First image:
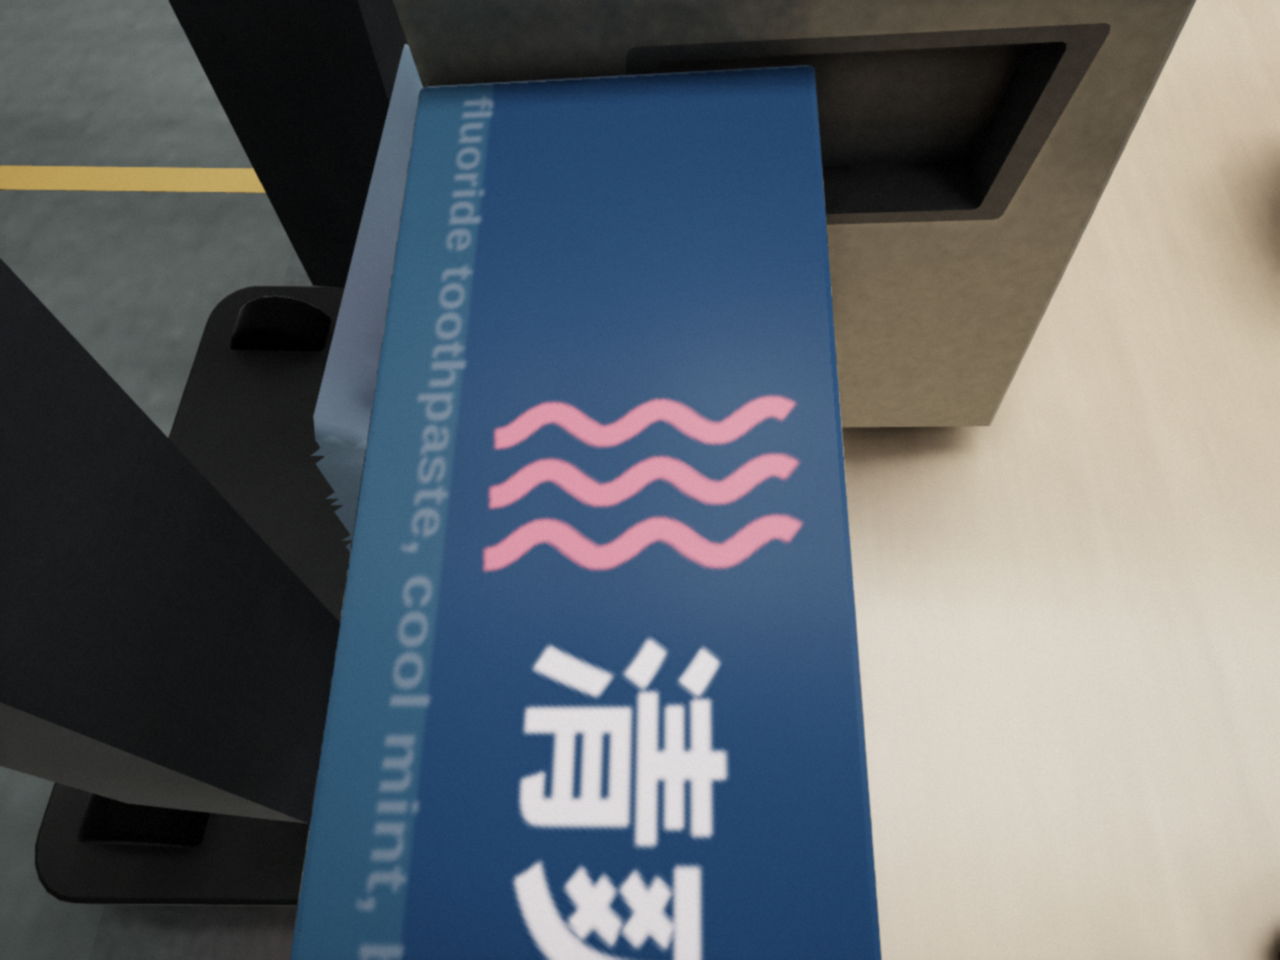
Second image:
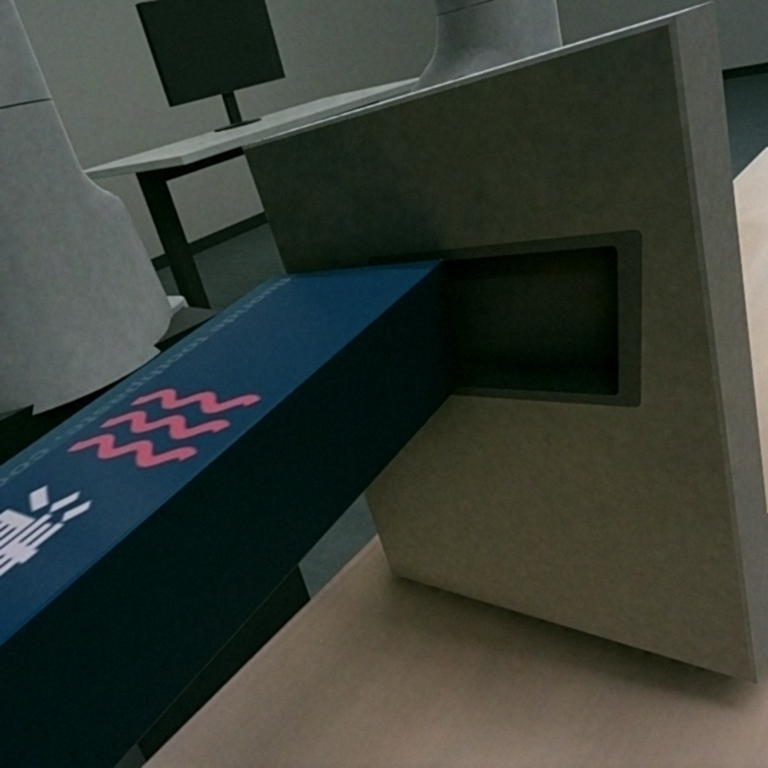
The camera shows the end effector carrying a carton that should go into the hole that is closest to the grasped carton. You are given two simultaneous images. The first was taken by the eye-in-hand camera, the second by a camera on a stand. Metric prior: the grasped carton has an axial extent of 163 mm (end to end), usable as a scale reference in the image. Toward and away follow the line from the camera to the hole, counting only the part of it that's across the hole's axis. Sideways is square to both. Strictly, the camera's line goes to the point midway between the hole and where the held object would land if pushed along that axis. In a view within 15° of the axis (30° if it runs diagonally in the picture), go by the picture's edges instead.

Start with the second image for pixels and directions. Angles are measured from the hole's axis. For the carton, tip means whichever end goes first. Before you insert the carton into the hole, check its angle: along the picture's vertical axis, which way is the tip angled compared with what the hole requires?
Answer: Up
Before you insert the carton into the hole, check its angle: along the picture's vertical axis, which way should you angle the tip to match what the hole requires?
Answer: Down
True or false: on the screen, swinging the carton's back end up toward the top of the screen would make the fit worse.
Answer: False
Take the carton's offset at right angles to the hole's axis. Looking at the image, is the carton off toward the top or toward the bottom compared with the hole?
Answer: It's off toward the top of the image.
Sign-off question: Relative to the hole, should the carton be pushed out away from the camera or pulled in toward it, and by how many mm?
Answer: In toward the camera, 28 mm
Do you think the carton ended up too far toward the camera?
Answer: No
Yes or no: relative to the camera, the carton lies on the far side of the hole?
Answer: Yes
